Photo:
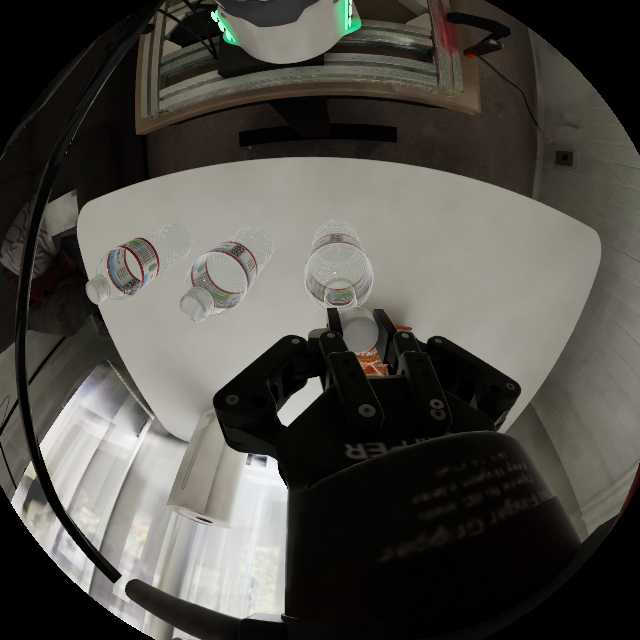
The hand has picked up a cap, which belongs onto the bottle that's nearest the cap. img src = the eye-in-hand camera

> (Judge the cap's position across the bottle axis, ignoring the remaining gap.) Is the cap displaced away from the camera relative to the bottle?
Yes
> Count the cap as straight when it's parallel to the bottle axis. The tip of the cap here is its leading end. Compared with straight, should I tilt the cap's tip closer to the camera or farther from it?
Closer to the camera.
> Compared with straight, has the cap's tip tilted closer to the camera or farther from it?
Farther from the camera.
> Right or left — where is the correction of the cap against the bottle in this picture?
Left
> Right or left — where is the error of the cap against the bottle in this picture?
Right
